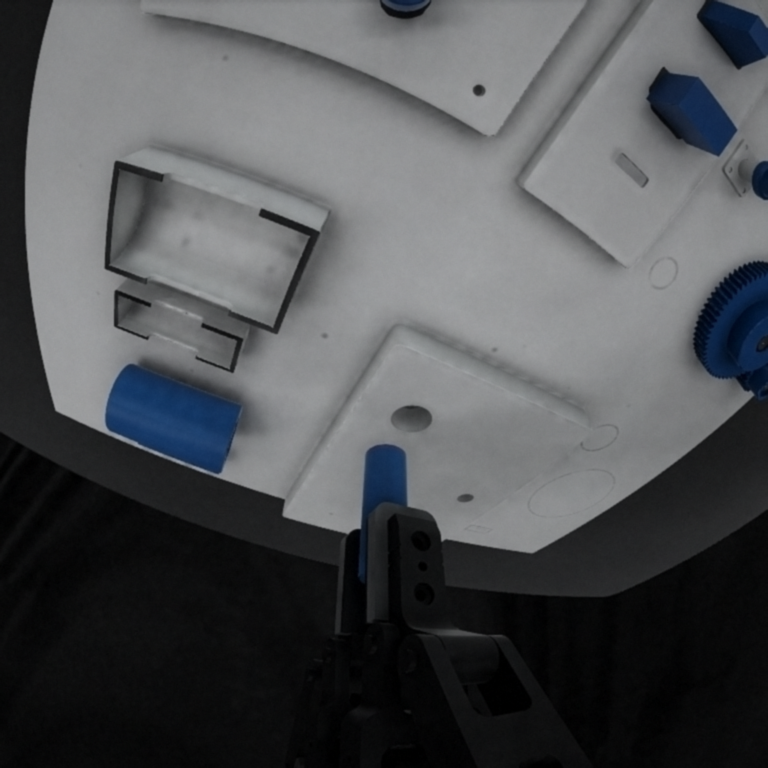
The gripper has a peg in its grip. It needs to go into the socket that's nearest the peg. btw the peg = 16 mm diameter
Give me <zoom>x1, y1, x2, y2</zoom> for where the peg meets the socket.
<zoom>300, 370, 470, 540</zoom>
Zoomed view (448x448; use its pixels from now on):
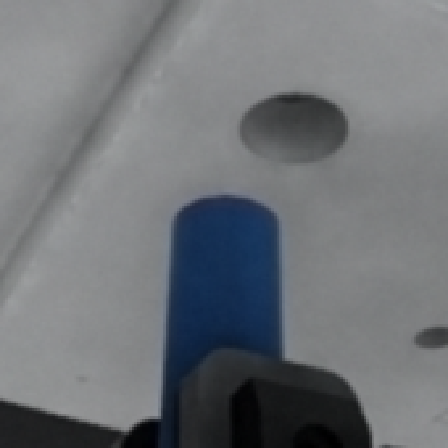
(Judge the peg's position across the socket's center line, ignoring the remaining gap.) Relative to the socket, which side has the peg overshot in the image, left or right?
Left
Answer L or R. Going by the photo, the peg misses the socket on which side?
L
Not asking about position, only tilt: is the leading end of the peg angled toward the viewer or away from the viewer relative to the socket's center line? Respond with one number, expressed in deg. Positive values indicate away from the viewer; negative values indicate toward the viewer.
0.4
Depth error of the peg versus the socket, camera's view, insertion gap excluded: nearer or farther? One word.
farther
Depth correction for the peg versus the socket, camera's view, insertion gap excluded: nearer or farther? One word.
nearer
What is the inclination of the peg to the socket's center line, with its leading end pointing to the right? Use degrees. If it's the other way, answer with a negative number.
-0.5
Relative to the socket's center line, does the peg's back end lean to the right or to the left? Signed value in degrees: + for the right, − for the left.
0.5
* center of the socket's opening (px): (293, 131)
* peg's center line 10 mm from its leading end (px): (225, 283)
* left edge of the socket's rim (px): (239, 131)
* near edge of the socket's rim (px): (295, 94)
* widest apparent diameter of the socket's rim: 108 px
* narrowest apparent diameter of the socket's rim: 70 px
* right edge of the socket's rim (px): (348, 131)
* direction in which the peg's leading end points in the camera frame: [0.02, -0.68, 0.73]
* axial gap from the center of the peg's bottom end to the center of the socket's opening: 16.8 mm
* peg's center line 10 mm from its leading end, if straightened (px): (224, 283)
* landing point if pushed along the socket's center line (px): (228, 139)
